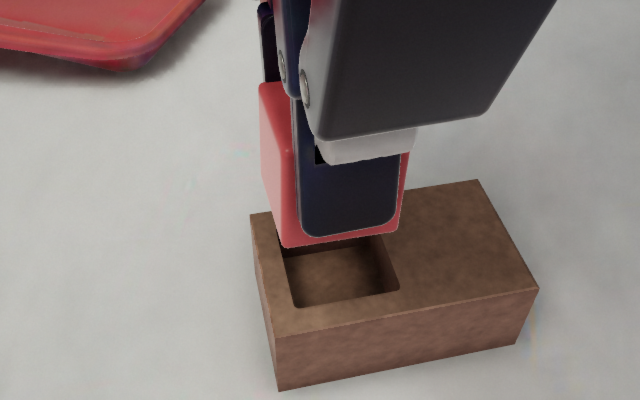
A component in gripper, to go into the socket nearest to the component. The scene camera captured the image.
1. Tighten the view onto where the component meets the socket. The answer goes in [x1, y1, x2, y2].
[170, 90, 460, 380]
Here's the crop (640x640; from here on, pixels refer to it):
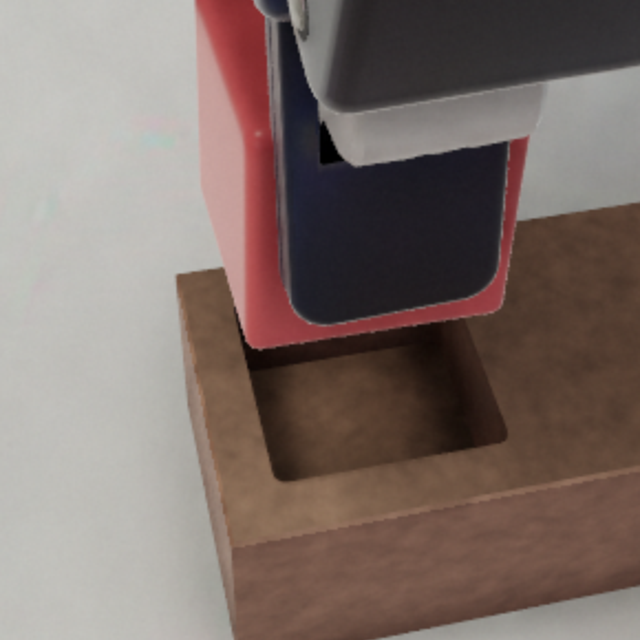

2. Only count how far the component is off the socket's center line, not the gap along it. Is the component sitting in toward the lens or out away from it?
in

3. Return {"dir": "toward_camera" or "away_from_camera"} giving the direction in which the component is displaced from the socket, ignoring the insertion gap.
{"dir": "toward_camera"}

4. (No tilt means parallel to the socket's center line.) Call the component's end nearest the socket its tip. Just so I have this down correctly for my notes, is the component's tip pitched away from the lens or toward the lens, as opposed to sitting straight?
Toward

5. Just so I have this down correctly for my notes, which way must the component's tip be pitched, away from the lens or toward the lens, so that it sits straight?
Away

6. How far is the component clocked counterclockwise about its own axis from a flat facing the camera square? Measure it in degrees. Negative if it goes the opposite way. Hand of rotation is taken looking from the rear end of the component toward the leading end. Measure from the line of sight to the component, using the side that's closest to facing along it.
+17

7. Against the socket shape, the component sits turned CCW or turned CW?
CCW
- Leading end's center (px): [344, 249]
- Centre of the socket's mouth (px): [365, 368]
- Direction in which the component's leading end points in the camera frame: [-0.04, 0.75, 0.66]
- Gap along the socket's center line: 24 mm
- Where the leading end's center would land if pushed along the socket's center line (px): [340, 378]
